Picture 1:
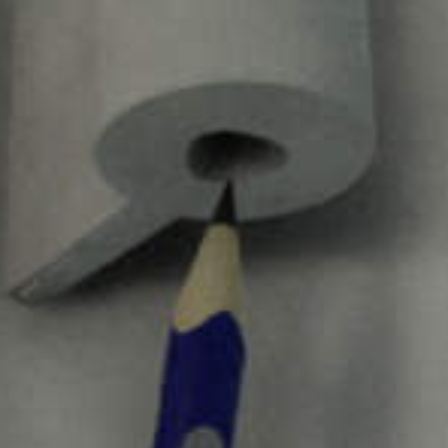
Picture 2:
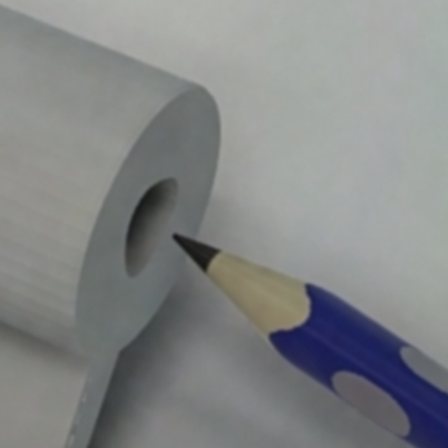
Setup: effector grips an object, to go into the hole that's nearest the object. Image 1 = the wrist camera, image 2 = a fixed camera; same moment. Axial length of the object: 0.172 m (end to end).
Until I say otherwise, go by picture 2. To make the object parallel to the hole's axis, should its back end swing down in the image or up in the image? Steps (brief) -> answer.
Leading end at [173, 235]
20 mm back along its center line: [353, 355]
If it were straight, that would be at [375, 320]
The difference has a component of 41.2 px down in the image
At about 11.65 px/mm, that's 41.2 / 11.65 = 3.5 mm
Its back end leans asin(3.5 / 20) = 10° that way, so its leading end points up in the image
Answer: Up
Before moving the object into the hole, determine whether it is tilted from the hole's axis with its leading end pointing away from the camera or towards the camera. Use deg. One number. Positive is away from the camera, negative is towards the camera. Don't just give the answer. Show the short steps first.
If it were straight, the object would be seen about 71° from end-on
It's seen about 68° from end-on
Its back end leans 71 - 68 = 3° towards the camera, so its leading end points away from the camera
Answer: 3
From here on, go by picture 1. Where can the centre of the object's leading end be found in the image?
[230, 181]
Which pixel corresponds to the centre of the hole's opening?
[233, 157]
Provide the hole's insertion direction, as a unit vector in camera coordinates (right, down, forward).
[0.00, -0.93, 0.36]
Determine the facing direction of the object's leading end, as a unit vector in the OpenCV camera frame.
[0.16, -0.95, 0.27]
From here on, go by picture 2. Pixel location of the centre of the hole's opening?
[149, 224]
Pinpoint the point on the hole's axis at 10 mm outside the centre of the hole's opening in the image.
[248, 266]
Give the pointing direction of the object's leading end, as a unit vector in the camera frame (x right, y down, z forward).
[-0.74, -0.53, 0.41]
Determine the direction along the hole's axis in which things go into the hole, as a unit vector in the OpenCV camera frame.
[-0.84, -0.38, 0.38]
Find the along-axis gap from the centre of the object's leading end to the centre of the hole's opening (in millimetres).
2.6 mm
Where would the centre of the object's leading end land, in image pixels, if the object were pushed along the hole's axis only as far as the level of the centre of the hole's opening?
[147, 224]
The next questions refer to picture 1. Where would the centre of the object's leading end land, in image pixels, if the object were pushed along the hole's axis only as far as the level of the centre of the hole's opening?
[229, 155]
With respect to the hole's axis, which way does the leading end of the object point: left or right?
Right
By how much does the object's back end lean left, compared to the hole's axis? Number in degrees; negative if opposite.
10
